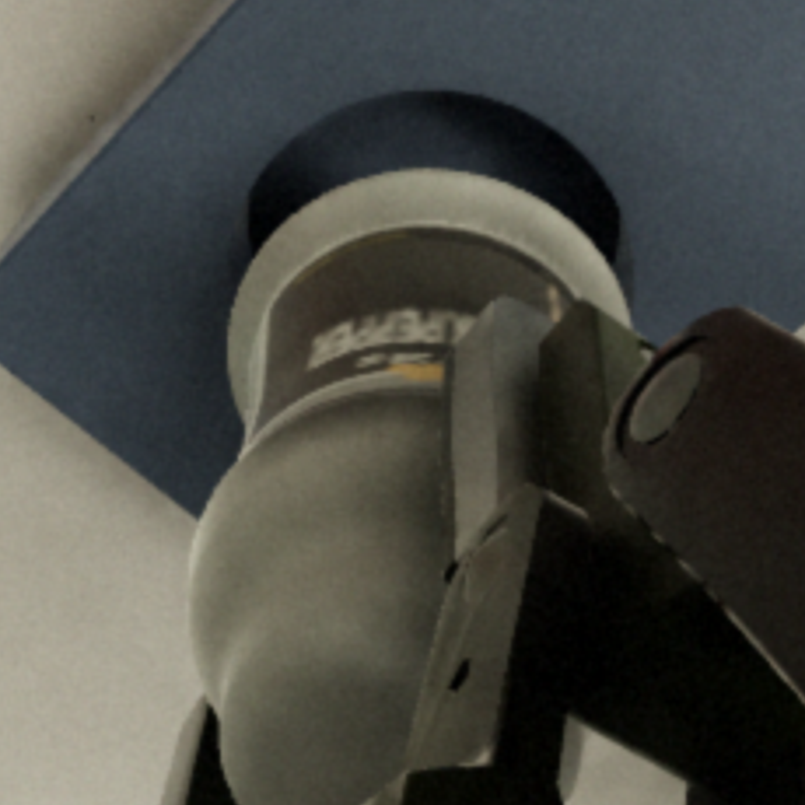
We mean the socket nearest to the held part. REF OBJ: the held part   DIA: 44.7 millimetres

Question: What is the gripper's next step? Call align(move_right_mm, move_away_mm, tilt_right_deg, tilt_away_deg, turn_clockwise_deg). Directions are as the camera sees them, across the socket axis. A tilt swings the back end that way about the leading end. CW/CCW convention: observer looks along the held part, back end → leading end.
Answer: align(-0.4, -0.1, 1, -4, 0)
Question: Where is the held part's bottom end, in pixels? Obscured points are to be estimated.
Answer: (431, 354)
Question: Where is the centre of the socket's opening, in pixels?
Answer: (431, 288)
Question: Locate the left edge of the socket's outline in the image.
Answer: (226, 279)
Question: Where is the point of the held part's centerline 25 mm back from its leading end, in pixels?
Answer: (422, 469)
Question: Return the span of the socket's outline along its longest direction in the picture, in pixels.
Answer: 408 px
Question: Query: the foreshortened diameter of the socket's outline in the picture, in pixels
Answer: 378 px
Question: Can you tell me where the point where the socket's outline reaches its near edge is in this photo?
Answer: (440, 90)
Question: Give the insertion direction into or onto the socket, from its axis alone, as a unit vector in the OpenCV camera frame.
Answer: [-0.01, -0.39, 0.92]
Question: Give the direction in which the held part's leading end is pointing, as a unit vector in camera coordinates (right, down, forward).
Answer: [0.01, -0.45, 0.89]
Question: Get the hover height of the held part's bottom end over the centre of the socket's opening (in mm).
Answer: 20.0 mm
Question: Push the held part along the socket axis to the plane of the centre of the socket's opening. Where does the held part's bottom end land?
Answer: (434, 289)
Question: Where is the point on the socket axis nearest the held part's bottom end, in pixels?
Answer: (427, 354)
